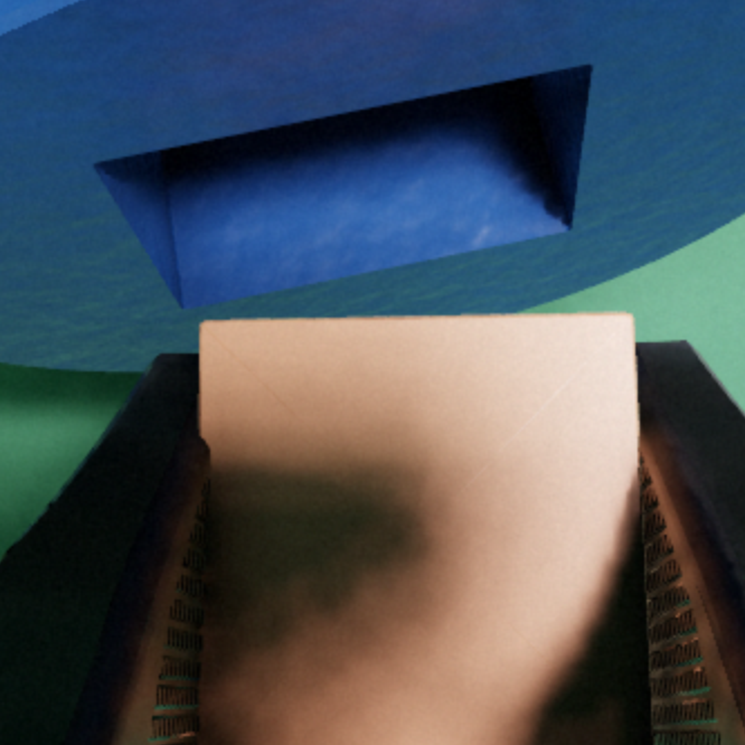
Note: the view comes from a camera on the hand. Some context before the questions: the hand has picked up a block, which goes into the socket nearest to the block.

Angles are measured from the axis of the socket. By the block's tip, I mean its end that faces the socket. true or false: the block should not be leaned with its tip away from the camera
false
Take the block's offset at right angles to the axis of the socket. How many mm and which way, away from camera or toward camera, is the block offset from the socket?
2 mm away from the camera.
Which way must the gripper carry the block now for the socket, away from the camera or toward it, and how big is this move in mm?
Toward the camera, 2 mm.
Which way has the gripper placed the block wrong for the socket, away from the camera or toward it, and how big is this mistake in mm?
Away from the camera, 2 mm.
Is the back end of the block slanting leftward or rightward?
It slants leftward.
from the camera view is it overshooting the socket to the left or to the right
to the right
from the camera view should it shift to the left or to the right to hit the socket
to the left
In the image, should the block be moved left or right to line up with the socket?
Left
